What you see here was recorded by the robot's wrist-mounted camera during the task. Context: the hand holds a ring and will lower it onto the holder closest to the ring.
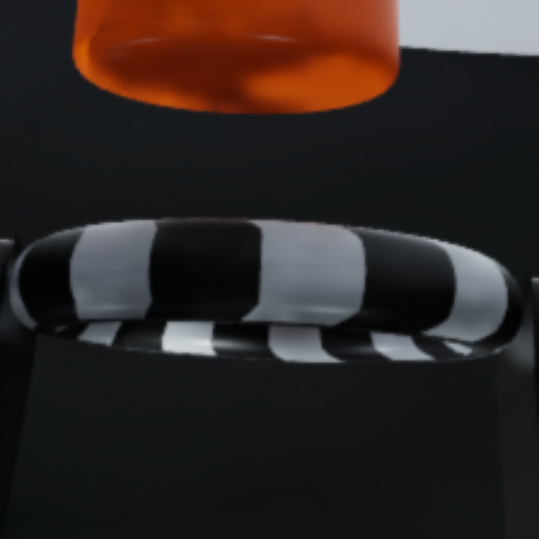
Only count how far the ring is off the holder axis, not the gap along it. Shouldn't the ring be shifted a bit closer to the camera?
Yes
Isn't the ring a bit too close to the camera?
No
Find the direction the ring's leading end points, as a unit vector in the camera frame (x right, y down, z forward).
[0.06, -0.93, 0.35]
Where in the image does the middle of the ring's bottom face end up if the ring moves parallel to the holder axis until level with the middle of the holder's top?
(275, 95)
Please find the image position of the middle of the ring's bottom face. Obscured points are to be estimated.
(269, 258)
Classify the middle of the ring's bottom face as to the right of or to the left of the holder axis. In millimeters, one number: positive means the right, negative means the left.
+5.1
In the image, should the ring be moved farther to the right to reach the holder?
No
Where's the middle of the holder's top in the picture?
(235, 87)
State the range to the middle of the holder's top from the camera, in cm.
13.5 cm
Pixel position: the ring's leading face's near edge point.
(276, 212)
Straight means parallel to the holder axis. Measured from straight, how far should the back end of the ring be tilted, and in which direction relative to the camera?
4°, away from the camera
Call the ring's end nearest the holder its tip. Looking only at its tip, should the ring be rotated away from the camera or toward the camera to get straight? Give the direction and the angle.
Toward the camera, 4°
